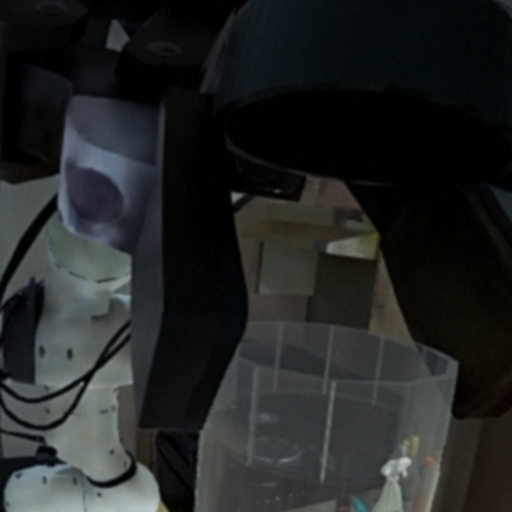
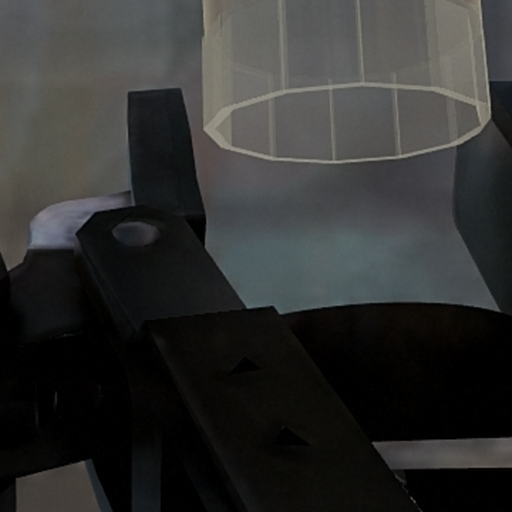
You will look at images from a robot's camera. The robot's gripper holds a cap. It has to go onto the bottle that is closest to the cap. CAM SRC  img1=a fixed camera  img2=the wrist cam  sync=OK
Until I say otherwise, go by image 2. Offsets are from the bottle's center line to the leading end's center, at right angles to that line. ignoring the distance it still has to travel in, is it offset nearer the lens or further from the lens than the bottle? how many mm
further from the lens, 2 mm
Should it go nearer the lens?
Yes
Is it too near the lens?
No
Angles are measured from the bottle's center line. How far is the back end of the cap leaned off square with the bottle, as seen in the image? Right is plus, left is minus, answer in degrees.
3°
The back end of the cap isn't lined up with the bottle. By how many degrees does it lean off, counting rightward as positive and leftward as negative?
+3°
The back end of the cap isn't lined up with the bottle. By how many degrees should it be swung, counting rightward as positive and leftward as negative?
-3°
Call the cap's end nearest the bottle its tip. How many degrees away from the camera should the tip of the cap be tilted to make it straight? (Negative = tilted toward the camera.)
-8°
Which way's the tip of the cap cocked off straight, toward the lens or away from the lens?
Away
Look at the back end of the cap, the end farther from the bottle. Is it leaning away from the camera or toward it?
Toward it
